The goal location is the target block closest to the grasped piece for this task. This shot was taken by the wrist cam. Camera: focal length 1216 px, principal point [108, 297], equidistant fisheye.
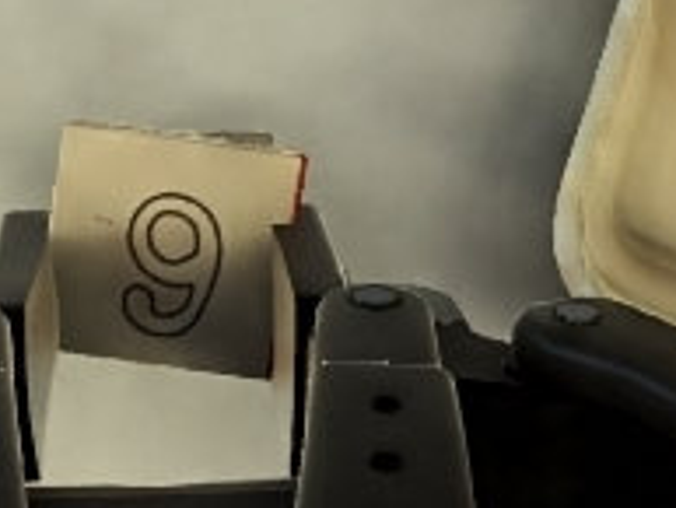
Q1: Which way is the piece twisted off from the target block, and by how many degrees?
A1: Clockwise, 6°
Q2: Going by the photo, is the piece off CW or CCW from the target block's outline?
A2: It's off 6° CW.
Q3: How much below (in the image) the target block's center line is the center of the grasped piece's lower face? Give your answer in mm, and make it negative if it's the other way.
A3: +1.8
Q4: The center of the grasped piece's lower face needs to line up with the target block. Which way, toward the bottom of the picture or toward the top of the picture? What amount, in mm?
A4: up, 1.8 mm
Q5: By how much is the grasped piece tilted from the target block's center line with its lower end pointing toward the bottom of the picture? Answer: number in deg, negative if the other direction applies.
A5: -11
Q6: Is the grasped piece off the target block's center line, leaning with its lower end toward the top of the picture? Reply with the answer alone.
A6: yes
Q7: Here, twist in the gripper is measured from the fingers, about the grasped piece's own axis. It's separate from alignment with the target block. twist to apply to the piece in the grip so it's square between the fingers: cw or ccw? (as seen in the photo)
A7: ccw
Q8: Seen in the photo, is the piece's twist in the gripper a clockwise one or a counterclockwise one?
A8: It's a clockwise twist.
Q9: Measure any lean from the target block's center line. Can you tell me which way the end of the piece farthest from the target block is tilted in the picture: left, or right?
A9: Right
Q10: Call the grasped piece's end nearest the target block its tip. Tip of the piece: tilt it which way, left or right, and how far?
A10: 2° to the right
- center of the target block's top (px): [170, 223]
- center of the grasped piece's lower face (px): [169, 229]
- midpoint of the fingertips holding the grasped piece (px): [160, 273]
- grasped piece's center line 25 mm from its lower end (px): [171, 247]
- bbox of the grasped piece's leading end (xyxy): [54, 117, 286, 338]
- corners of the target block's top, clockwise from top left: [74, 125], [274, 132], [268, 323], [65, 315]
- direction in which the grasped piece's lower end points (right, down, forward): [0.04, -0.15, 0.99]
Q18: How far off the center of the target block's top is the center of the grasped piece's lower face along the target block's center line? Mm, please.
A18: Hard to tell when looking along the axis: about 7 to 27 mm. A look from the side would settle it.
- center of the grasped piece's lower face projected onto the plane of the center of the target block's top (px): [171, 234]
